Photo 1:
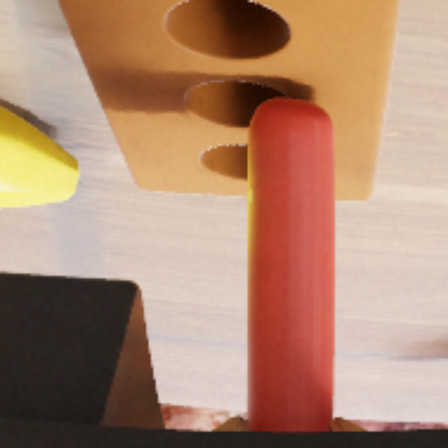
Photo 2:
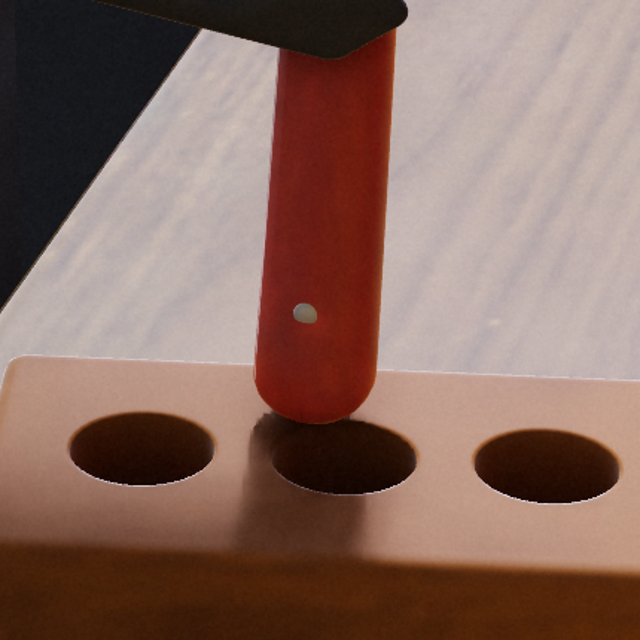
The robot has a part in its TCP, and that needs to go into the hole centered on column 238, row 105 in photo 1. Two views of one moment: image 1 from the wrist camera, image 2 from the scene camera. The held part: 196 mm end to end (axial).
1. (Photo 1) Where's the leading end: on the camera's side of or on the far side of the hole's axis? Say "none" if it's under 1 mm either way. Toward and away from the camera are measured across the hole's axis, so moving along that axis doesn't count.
Camera's side
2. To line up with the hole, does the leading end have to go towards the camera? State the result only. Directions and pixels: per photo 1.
No
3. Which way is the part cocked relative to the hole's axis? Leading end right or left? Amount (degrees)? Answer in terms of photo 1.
Right, 1°
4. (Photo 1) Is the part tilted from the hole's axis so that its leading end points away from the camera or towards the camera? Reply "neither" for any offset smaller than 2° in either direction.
neither
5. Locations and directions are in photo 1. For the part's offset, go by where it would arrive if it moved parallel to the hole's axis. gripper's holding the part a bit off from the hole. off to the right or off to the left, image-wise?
to the right
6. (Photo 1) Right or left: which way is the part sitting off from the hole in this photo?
right
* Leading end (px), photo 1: x=291, y=104
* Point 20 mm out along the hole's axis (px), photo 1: x=229, y=208
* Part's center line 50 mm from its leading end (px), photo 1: x=266, y=385
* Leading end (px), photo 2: x=312, y=410
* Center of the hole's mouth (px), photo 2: x=344, y=457
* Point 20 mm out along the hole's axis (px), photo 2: x=347, y=328
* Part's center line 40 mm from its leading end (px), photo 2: x=323, y=152
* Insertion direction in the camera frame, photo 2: [-0.01, 0.87, 0.49]
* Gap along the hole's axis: 0.002 m
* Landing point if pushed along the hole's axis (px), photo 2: x=312, y=421
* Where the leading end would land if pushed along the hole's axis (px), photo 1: x=291, y=96
